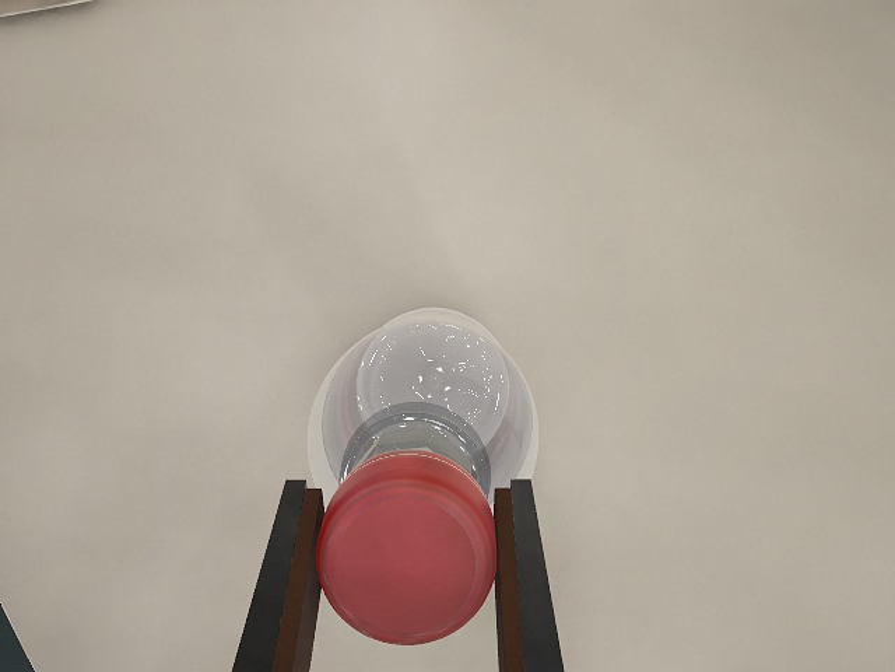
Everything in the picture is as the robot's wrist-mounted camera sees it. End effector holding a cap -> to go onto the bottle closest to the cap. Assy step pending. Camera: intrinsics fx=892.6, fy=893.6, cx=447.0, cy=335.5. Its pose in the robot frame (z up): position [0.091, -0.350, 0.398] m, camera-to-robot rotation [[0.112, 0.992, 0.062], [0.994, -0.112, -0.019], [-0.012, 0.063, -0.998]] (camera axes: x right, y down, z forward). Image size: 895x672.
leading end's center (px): [409, 529]
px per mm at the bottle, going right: 5.1
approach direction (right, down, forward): [0.01, -0.06, 1.00]
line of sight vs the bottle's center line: 15°
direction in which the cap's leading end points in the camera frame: [0.00, -0.14, 0.99]

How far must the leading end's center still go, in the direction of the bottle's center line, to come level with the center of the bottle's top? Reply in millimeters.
Can't tell exactly from nearly end-on: about 0 to 14 mm. A look from the side would settle it.
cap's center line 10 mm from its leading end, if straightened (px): [406, 544]
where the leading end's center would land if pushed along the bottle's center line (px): [411, 522]

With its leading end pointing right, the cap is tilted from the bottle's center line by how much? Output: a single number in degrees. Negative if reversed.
-1

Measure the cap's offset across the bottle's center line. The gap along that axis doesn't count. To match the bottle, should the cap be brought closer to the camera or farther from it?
Closer

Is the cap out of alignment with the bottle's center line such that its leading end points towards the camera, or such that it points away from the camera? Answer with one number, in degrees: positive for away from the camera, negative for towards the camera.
-4

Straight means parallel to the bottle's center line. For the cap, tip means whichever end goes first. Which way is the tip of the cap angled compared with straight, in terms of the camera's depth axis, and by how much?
Toward the camera, 4°

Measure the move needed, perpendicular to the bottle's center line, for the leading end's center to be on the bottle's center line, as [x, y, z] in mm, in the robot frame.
[-3.4, 0.1, 0.0]

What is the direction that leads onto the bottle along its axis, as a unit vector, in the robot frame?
[0.00, 0.00, -1.00]
